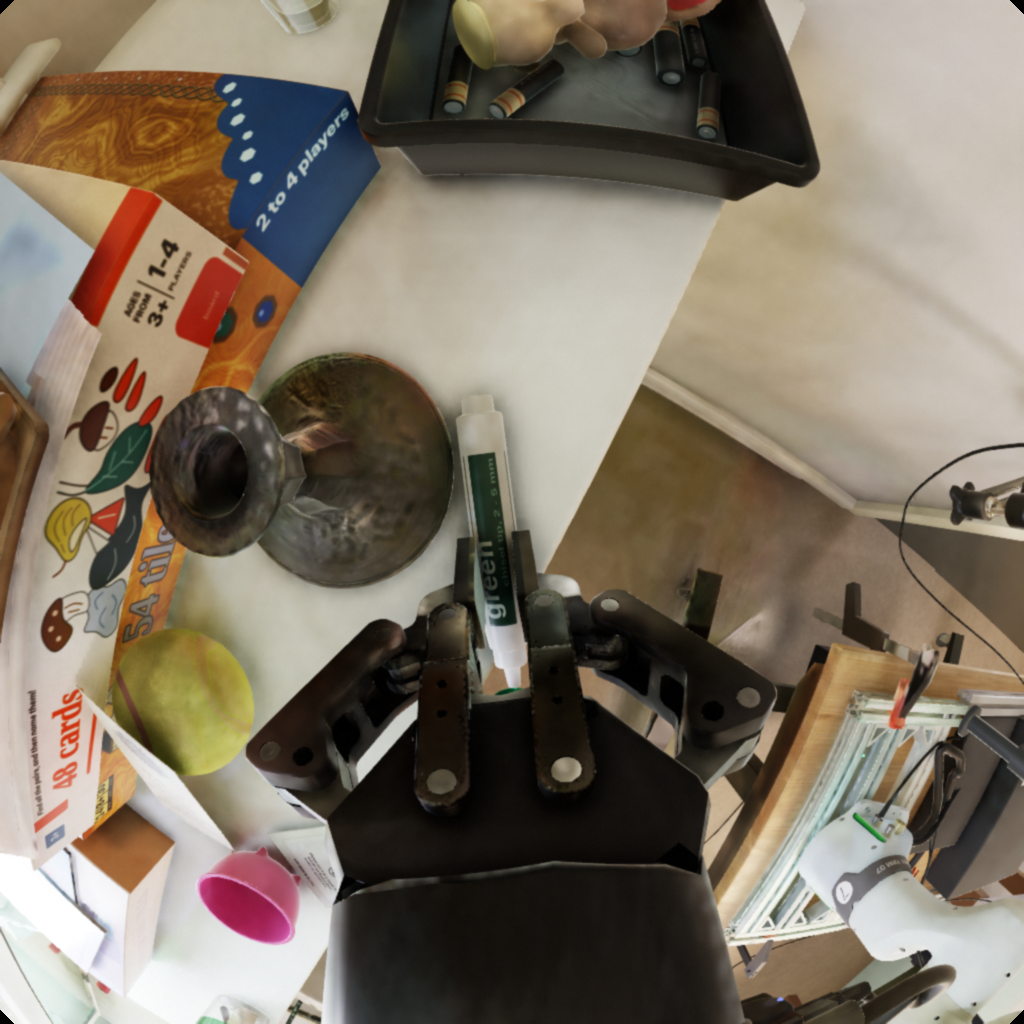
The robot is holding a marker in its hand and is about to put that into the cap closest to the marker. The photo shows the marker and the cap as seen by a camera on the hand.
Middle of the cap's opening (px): [511, 695]
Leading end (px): [515, 689]
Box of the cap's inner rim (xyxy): [494, 688, 527, 702]
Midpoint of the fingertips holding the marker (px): [496, 555]
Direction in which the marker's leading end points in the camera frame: [0.12, 0.99, 0.11]
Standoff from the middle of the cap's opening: 0.1 cm
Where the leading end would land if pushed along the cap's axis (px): [515, 692]
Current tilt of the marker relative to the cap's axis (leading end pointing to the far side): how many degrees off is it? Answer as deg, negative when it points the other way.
2
